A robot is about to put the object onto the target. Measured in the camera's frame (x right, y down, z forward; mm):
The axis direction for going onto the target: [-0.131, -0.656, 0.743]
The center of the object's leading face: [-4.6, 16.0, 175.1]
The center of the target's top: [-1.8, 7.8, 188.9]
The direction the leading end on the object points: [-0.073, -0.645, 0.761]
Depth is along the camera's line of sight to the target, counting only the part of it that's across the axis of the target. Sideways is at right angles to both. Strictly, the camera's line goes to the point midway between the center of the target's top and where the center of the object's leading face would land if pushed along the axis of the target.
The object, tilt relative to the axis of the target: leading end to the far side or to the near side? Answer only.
far side

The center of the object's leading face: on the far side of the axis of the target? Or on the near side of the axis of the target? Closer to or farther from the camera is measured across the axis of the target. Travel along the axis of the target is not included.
near side

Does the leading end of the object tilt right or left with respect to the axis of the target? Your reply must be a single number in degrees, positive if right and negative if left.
3

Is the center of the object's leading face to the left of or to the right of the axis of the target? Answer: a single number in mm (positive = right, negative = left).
-4
